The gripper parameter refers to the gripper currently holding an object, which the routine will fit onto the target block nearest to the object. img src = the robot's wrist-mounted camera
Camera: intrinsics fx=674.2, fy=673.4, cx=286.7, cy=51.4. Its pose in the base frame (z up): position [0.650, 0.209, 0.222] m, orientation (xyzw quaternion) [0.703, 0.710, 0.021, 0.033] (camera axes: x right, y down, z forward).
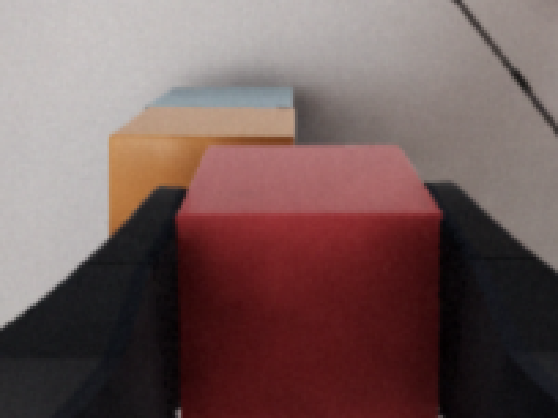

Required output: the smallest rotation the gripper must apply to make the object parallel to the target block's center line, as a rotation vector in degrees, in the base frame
[1, -3, 0]

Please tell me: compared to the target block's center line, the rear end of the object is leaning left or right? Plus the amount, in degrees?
1° right

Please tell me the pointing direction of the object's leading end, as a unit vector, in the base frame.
[-0.05, -0.02, -1.00]

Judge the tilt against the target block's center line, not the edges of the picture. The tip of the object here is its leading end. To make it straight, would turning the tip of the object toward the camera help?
No

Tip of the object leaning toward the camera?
Yes

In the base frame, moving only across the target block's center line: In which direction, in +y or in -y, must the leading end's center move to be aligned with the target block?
-y

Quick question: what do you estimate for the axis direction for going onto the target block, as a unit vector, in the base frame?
[0.00, 0.00, -1.00]
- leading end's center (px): (303, 237)
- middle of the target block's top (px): (200, 227)
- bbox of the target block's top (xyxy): [106, 133, 295, 318]
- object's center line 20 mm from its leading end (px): (306, 281)
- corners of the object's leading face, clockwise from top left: (207, 144), (400, 144), (397, 327), (210, 327)
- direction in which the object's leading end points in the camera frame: [0.00, -0.12, 0.99]
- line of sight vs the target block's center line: 21°
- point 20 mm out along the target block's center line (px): (185, 263)
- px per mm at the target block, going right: 4.6
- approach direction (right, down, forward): [0.02, -0.08, 1.00]
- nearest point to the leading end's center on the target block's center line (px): (198, 232)
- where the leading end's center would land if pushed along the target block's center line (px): (303, 231)
